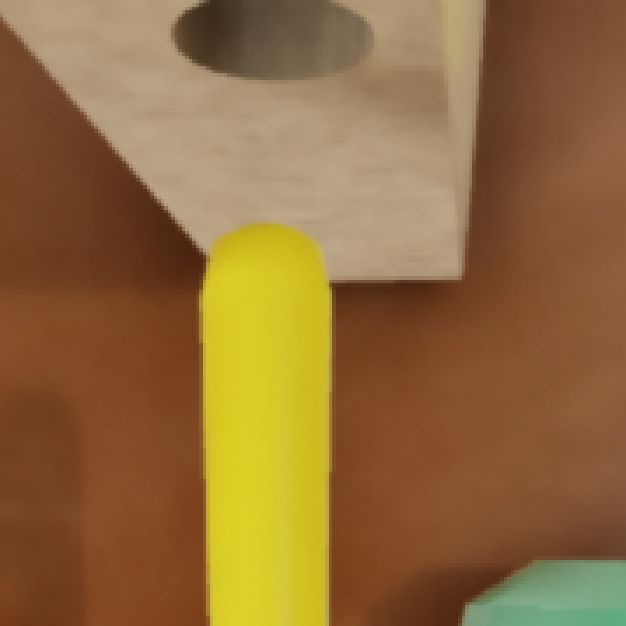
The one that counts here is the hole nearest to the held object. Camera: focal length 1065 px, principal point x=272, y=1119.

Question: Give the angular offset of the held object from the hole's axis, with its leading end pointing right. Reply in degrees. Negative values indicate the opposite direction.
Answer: -1
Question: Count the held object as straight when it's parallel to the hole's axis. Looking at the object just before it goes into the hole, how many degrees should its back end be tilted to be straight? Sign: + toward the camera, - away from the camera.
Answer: -5°
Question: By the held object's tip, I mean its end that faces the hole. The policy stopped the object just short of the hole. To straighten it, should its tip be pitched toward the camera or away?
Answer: Its tip should be pitched toward the camera.
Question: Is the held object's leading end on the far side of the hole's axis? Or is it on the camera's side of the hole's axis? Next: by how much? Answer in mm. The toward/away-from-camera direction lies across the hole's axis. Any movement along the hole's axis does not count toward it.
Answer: 2.1 mm to the far side
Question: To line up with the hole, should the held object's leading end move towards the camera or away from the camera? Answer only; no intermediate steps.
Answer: towards
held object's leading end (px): x=266, y=235
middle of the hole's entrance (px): x=273, y=40
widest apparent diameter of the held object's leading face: 118 px
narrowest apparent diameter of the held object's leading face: 47 px
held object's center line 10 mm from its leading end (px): x=265, y=428
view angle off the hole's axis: 72°
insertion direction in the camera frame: [0.02, -0.89, -0.46]
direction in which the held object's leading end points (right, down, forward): [0.01, -0.93, -0.37]
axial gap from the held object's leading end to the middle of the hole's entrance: 8.0 mm
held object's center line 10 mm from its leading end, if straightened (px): x=263, y=430
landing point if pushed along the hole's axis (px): x=268, y=56
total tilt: 5°
